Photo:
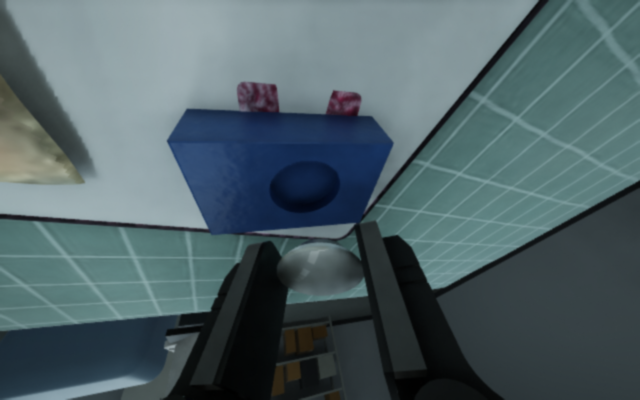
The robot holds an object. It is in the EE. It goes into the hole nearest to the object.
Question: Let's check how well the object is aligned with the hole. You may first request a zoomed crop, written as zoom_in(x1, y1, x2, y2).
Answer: zoom_in(240, 120, 440, 320)
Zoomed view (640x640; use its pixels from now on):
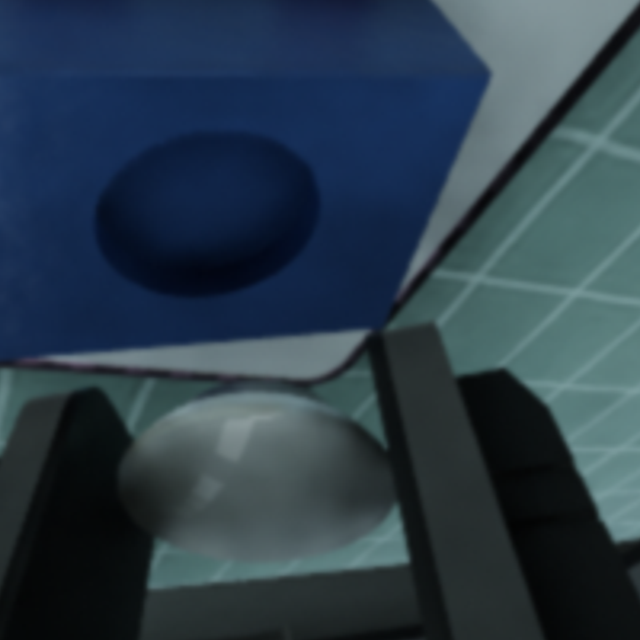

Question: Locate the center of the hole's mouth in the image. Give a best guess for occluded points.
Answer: (210, 223)

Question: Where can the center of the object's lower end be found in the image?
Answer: (258, 434)

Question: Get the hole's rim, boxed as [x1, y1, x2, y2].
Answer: [94, 129, 320, 297]

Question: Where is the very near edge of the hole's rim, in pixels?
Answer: (191, 132)

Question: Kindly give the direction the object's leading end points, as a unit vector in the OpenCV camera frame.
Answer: [0.01, -0.64, 0.77]

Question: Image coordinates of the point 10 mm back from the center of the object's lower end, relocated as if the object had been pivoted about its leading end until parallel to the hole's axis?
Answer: (277, 522)

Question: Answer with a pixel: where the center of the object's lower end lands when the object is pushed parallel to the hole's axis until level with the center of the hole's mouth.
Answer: (213, 224)

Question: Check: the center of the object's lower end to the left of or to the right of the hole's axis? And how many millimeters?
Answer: 0.5 mm right

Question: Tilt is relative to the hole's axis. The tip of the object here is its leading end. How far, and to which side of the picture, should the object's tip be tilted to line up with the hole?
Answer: 11° to the left

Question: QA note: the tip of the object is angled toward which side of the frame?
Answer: Right

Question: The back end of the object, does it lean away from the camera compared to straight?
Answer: No

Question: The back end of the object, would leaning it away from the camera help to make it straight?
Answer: Yes
